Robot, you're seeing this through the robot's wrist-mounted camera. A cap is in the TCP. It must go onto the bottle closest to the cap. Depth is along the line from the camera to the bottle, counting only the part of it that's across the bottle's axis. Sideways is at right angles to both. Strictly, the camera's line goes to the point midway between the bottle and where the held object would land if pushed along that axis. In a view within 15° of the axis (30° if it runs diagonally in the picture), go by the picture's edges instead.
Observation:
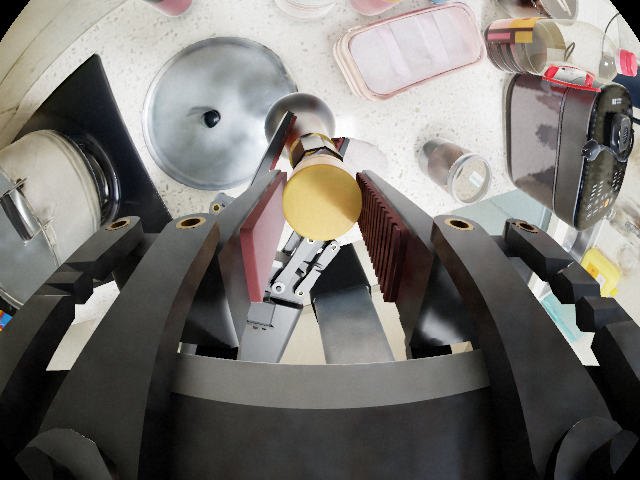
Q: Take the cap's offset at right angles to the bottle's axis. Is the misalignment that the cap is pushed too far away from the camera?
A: Yes
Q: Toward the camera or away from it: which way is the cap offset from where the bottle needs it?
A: Away
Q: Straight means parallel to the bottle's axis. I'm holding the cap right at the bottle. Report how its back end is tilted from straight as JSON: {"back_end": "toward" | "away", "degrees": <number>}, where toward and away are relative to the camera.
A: {"back_end": "toward", "degrees": 10}
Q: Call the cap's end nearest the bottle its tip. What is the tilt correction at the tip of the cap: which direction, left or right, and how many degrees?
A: Left, 5°
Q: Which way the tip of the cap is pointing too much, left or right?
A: It points too much to the right.
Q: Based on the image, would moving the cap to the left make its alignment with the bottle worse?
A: Yes
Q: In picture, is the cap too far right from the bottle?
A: No
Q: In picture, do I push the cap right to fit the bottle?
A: Yes
